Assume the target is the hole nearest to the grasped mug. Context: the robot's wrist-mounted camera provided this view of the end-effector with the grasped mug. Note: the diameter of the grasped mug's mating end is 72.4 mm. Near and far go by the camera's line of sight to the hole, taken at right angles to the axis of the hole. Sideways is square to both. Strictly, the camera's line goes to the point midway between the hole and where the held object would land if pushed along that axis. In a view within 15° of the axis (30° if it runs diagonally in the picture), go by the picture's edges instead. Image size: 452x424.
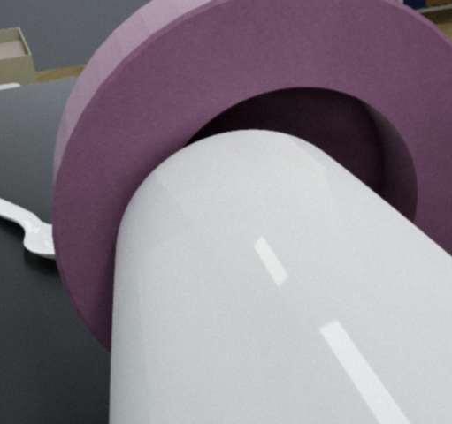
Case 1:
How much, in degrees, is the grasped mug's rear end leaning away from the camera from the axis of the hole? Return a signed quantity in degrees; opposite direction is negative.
0
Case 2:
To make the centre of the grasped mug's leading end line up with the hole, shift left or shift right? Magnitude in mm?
15 mm right
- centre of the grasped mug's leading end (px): (241, 244)
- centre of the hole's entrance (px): (290, 222)
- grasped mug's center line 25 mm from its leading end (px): (264, 295)
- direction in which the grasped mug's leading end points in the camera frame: [-0.22, -0.45, 0.86]
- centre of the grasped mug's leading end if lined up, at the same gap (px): (292, 225)
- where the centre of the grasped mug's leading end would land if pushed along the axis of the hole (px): (240, 242)
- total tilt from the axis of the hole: 1°
